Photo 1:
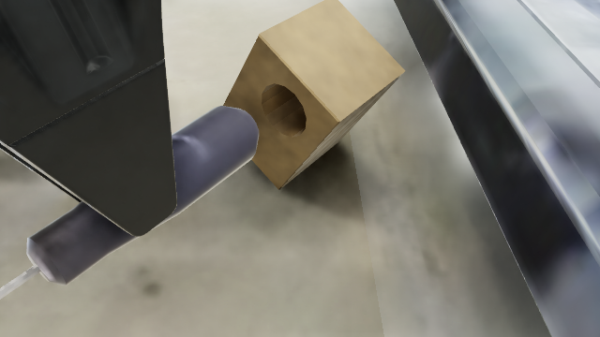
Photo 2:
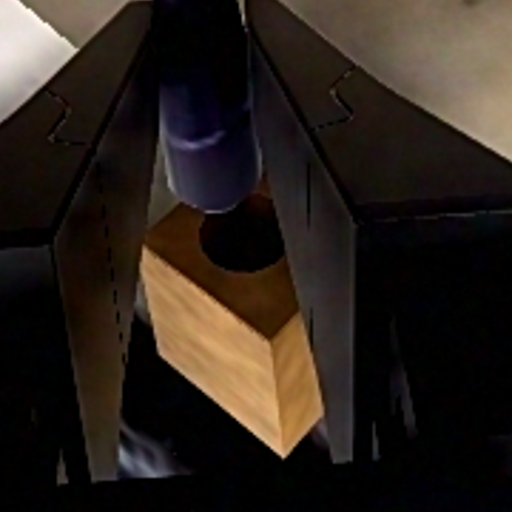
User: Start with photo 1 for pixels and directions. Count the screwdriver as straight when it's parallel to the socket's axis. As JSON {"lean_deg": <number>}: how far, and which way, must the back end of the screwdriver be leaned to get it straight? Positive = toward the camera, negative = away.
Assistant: {"lean_deg": 2}
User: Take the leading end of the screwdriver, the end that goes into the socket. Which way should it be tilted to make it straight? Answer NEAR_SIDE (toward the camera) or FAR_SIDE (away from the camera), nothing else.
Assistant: FAR_SIDE
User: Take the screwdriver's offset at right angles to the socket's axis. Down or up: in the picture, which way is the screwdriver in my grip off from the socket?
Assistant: up
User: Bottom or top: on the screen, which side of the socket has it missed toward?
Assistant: top
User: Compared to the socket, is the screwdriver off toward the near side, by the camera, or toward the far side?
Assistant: Toward the near side, 5.9 mm.
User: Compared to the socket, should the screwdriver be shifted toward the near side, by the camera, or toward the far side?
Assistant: Toward the far side, 5.9 mm.
